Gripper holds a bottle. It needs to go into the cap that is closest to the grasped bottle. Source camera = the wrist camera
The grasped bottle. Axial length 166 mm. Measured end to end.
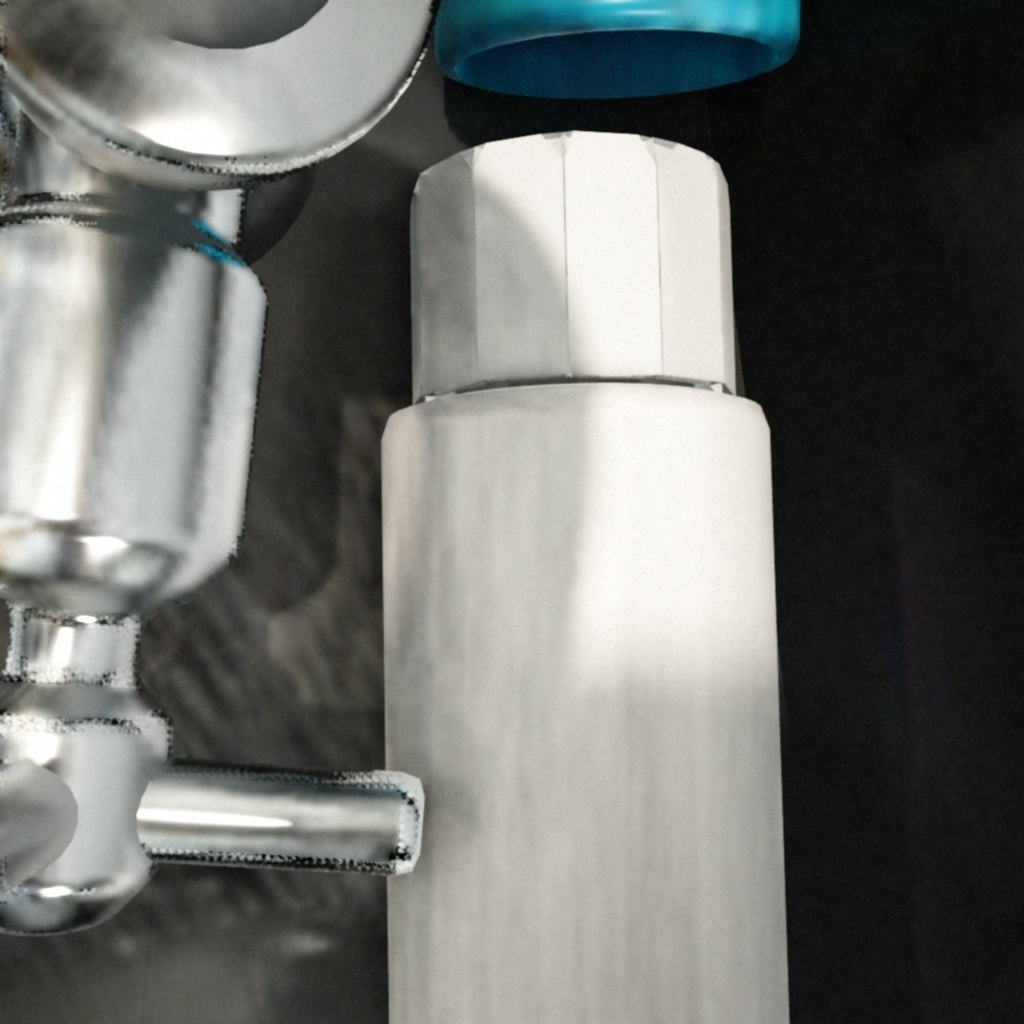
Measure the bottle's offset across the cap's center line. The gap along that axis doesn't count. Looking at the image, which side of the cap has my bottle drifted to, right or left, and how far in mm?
Left, 5 mm

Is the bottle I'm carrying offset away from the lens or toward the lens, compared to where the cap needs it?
It's offset toward the lens.

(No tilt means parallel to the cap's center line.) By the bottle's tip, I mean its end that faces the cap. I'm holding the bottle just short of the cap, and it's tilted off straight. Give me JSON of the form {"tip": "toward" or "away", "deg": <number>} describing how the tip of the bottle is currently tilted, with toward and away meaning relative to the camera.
{"tip": "away", "deg": 15}

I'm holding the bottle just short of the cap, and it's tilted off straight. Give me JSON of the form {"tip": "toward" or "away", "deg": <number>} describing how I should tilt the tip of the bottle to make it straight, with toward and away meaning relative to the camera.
{"tip": "toward", "deg": 15}

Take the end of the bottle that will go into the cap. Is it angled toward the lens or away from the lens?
Away from the lens
